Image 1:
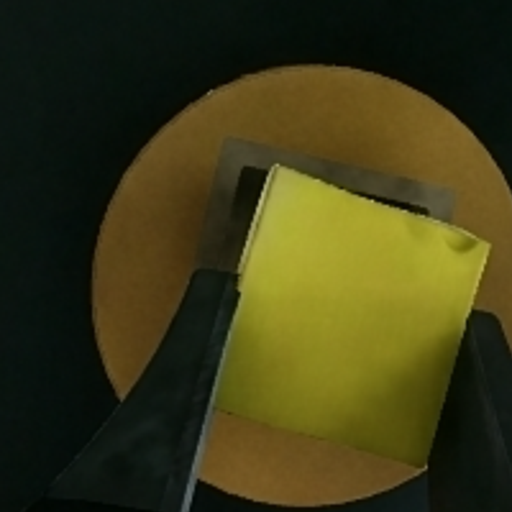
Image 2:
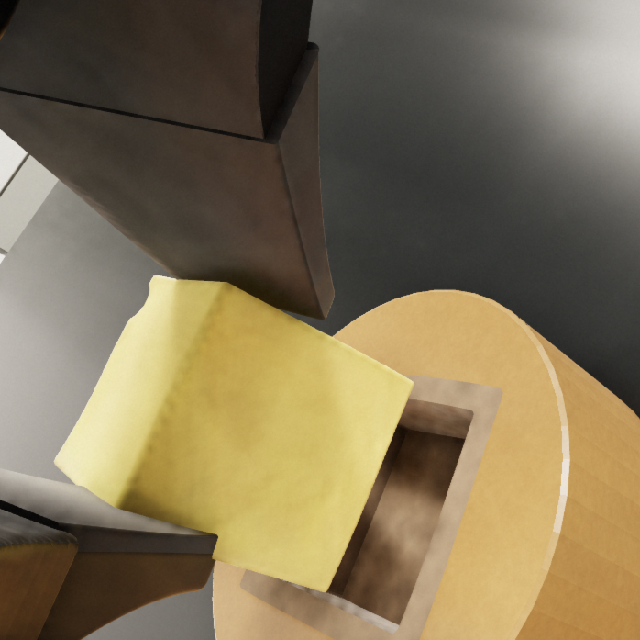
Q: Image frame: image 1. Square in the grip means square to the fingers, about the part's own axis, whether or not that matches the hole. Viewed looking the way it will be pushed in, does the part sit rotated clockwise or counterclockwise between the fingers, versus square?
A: clockwise
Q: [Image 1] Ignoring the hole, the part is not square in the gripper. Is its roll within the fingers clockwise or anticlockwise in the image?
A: Clockwise
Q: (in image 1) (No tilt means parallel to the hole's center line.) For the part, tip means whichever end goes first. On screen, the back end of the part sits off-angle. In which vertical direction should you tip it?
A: Down
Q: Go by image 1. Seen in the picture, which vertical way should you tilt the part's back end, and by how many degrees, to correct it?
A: Down, 6°
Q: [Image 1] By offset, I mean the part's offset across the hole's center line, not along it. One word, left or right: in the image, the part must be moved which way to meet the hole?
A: left
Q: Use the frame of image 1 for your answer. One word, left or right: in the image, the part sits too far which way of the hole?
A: right
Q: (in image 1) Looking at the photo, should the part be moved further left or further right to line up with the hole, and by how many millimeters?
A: Further left, 2.1 mm
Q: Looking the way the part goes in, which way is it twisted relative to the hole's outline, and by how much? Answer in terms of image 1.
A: Clockwise, 5°
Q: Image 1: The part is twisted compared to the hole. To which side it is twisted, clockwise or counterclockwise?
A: Clockwise
